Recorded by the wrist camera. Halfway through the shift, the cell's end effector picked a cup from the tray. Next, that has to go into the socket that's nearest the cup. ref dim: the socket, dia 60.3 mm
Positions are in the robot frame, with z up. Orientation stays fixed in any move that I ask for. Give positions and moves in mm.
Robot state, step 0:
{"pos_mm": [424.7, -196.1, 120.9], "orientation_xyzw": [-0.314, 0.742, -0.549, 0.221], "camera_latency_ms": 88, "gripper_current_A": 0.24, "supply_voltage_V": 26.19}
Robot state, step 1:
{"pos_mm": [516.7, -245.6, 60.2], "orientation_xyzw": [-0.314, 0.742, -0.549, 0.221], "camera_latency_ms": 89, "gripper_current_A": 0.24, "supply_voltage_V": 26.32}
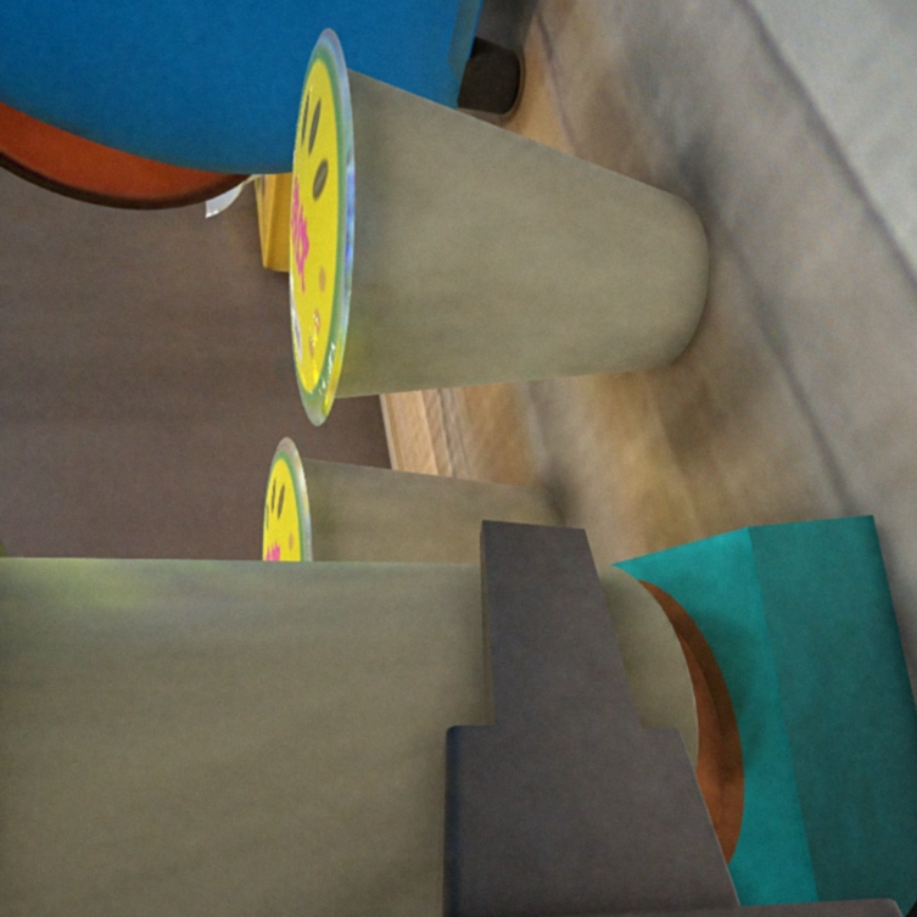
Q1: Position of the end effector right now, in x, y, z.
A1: [516.7, -245.6, 60.2]

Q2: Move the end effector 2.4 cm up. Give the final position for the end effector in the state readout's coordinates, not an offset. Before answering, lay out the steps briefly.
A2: Now at [516.7, -245.6, 60.2]
Move by [0.0, 0.0, 24.0]
x: 516.7 + 0.0 = 516.7
y: -245.6 + 0.0 = -245.6
z: 60.2 + 24.0 = 84.2
Answer: [516.7, -245.6, 84.2]

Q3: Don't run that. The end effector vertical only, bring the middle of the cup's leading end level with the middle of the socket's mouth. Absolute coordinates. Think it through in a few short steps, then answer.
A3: Now at [516.7, -245.6, 60.2]
Move by [0.0, 0.0, -17.5]
x: 516.7 + 0.0 = 516.7
y: -245.6 + 0.0 = -245.6
z: 60.2 - 17.5 = 42.7
Answer: [516.7, -245.6, 42.7]
